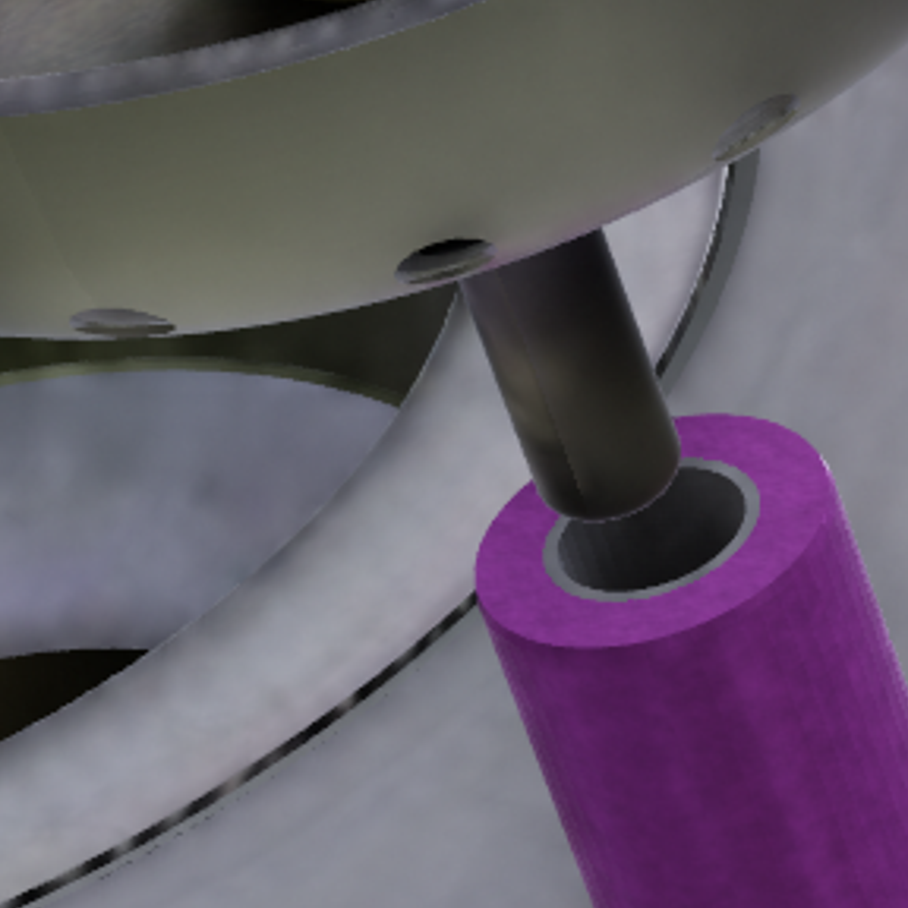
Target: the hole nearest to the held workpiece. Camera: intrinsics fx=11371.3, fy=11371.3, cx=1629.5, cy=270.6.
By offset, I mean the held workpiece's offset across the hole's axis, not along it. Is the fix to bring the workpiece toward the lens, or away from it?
Away from the lens, 4.1 mm.
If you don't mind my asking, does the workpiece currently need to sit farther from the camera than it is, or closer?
farther
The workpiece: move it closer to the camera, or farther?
Farther
